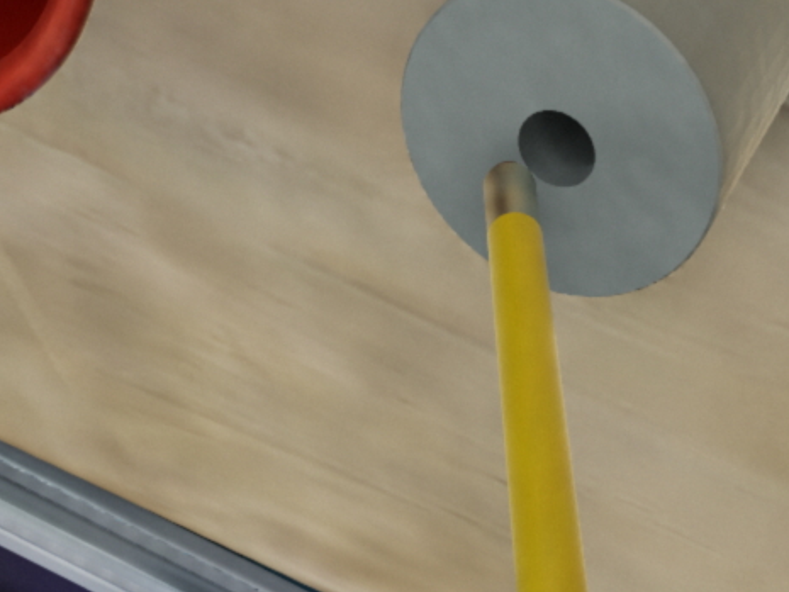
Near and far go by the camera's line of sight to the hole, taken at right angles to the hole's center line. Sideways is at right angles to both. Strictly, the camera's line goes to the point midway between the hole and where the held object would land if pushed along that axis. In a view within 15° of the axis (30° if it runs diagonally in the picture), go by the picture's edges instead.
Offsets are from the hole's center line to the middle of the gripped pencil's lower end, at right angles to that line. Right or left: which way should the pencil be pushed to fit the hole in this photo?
It should be pushed to the right.
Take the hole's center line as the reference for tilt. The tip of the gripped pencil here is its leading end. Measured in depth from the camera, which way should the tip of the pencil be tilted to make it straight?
Toward the camera
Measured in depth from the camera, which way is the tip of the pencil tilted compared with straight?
Away from the camera
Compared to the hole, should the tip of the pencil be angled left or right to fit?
Right.
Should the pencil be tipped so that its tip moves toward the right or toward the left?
Its tip should move toward the right.
